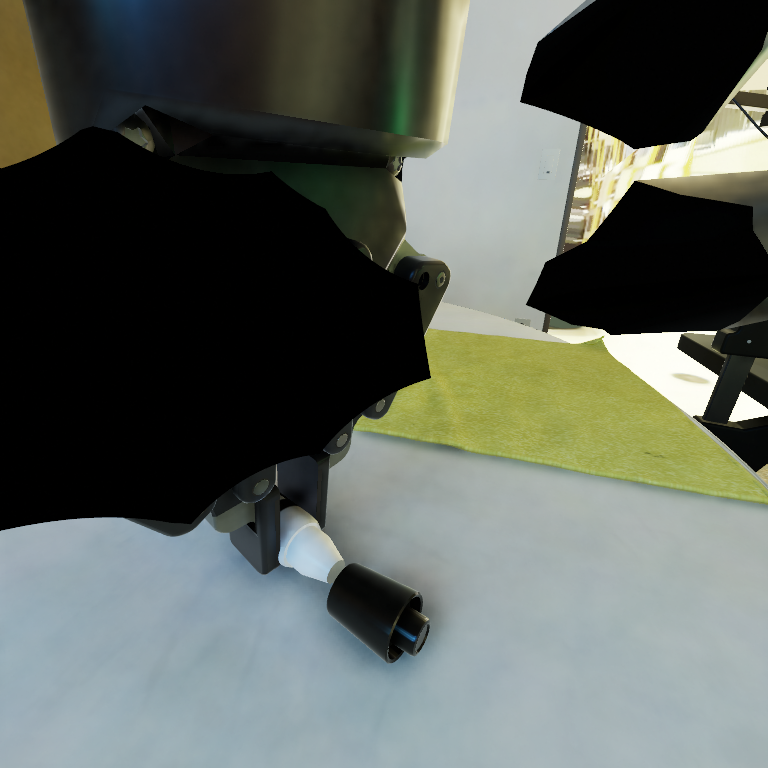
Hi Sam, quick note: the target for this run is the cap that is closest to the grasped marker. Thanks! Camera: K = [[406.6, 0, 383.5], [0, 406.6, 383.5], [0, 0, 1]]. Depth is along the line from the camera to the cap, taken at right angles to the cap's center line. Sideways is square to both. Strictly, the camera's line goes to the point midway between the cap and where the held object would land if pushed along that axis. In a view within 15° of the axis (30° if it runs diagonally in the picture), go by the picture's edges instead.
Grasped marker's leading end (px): (336, 571)
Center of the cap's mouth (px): (344, 588)
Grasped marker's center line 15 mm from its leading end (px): (305, 546)
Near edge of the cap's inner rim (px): (334, 582)
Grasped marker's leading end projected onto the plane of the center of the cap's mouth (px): (349, 579)
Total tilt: 6.0°
